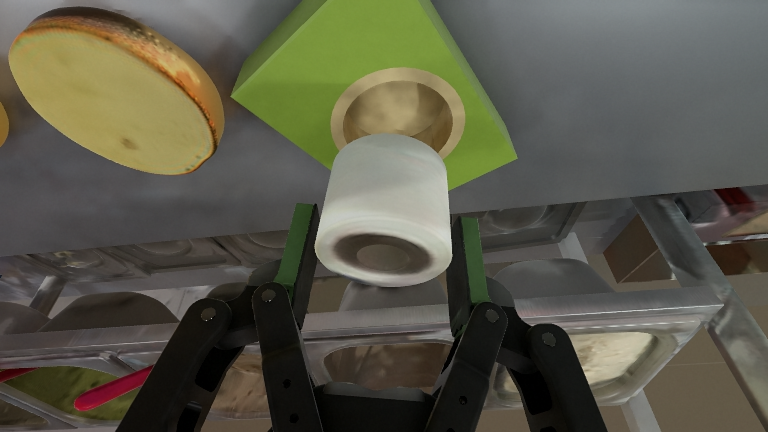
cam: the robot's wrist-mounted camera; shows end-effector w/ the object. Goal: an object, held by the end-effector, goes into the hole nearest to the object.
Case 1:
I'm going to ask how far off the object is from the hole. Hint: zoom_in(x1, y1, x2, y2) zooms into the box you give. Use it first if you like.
zoom_in(270, 30, 550, 310)
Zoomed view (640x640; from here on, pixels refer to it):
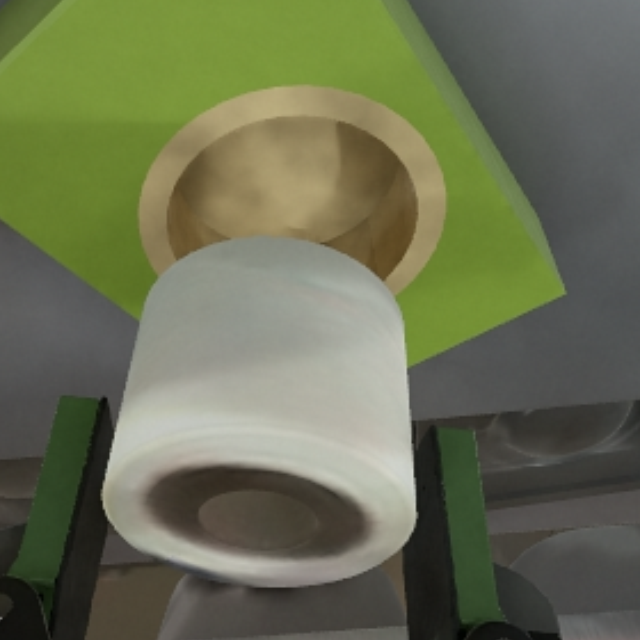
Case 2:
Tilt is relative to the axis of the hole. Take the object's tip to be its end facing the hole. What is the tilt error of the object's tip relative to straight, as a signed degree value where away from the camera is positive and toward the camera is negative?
+2°
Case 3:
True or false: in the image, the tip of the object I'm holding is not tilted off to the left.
True
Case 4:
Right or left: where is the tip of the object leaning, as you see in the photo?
right
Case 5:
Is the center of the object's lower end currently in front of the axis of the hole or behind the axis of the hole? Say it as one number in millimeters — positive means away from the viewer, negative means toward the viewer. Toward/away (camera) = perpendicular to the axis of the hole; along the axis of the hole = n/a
-1
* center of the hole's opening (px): x=292, y=229
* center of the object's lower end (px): x=271, y=337
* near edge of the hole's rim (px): x=286, y=115
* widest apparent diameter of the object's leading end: 261 px
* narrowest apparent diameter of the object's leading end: 183 px
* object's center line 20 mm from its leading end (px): x=266, y=408
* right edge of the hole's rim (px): x=417, y=219
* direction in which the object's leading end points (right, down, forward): [0.07, -0.80, 0.60]
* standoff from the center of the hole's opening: 36 mm
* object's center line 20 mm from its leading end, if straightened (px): x=275, y=410
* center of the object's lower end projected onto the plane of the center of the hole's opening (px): x=266, y=228
